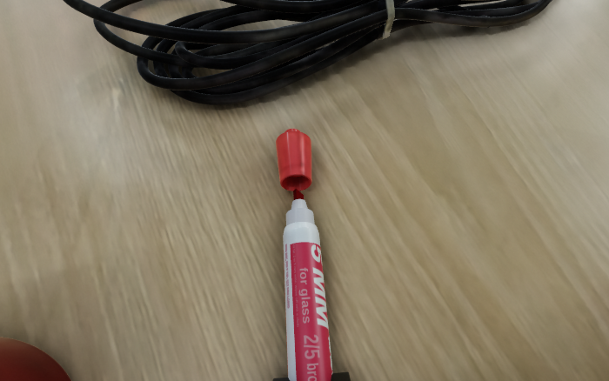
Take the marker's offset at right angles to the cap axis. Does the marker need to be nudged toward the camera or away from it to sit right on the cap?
Toward it
